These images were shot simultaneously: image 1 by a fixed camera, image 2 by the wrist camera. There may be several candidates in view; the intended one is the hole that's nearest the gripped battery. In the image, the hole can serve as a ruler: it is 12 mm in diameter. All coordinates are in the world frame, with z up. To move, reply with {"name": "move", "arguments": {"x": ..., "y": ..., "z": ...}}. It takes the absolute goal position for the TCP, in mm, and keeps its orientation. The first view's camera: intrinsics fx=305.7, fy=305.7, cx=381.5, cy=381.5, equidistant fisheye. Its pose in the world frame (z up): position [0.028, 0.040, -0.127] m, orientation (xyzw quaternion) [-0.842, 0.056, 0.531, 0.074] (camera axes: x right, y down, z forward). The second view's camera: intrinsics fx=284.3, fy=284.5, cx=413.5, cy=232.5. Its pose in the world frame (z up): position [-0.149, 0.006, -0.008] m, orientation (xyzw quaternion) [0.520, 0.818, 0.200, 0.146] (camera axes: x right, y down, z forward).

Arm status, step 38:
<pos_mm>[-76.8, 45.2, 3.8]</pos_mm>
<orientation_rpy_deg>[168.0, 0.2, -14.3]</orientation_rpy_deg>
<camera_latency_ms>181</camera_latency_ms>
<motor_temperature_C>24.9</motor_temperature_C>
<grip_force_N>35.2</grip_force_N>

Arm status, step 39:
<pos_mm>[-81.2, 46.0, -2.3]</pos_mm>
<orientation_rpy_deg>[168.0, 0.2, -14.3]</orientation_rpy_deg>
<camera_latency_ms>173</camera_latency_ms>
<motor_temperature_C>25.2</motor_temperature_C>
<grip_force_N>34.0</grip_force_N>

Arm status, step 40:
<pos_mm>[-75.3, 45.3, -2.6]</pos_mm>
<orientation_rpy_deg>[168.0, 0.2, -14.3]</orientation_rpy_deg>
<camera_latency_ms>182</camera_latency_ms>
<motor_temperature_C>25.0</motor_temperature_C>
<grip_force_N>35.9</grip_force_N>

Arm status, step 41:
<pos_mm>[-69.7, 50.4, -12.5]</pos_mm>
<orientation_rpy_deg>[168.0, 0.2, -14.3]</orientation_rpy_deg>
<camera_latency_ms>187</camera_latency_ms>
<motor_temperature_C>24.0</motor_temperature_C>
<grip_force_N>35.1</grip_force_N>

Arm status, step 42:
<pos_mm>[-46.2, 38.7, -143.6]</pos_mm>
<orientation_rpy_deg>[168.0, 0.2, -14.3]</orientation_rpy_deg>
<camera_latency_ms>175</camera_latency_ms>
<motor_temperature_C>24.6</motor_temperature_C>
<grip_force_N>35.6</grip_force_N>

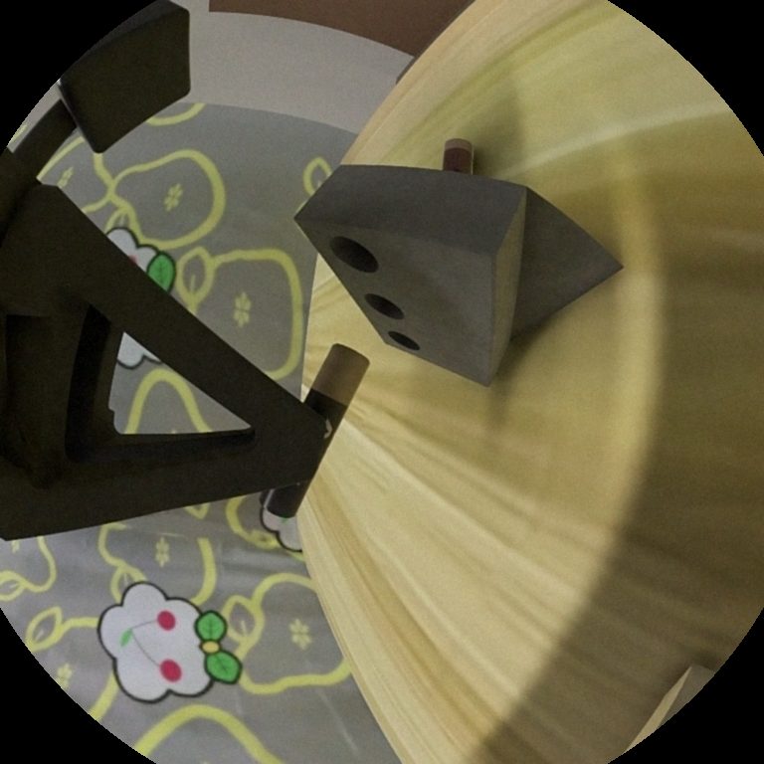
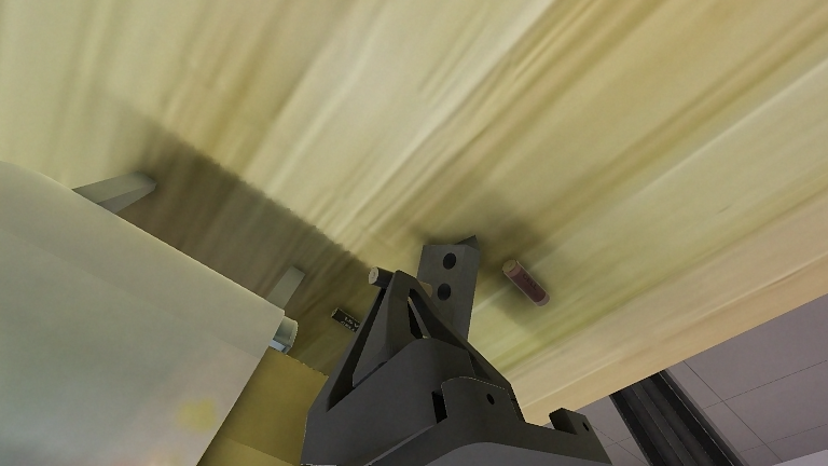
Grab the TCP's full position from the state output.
[-46.2, 38.7, -143.6]
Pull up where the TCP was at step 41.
[-69.7, 50.4, -12.5]
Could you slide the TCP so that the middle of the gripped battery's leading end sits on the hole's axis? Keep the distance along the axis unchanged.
{"name": "move", "arguments": {"x": -48.9, "y": 38.6, "z": -145.3}}
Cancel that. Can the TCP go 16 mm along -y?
{"name": "move", "arguments": {"x": -46.2, "y": 22.7, "z": -143.6}}
